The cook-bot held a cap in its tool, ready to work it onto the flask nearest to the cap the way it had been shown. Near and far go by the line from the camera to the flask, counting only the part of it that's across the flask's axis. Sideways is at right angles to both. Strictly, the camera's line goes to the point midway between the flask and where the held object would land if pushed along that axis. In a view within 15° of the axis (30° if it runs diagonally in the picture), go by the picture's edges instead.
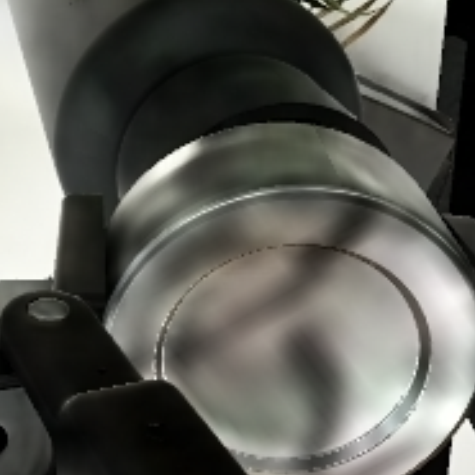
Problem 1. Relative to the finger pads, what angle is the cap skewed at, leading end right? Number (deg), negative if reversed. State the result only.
0.2

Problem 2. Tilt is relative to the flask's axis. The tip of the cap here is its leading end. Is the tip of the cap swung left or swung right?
It's swung right.

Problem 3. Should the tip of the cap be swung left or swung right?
It should be swung left.

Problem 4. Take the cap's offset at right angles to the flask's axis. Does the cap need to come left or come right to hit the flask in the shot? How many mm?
Right, 6 mm

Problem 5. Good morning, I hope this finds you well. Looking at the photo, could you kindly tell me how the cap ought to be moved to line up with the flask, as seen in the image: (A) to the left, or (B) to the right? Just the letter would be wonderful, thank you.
B

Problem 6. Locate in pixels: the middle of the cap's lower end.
(267, 280)

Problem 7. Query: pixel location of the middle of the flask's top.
(277, 229)

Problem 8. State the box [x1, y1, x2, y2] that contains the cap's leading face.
[94, 120, 443, 420]

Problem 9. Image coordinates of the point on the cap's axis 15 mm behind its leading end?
(283, 333)

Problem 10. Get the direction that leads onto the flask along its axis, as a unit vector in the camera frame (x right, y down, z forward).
[-0.15, -0.34, 0.93]

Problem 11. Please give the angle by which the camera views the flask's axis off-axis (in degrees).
33.1°

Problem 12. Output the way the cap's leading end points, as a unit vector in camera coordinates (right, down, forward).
[0.02, -0.37, 0.93]

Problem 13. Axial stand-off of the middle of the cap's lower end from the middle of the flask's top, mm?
17 mm

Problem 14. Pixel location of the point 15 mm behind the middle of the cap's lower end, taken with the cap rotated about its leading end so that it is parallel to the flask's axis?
(299, 330)

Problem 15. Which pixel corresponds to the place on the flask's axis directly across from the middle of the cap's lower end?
(311, 276)
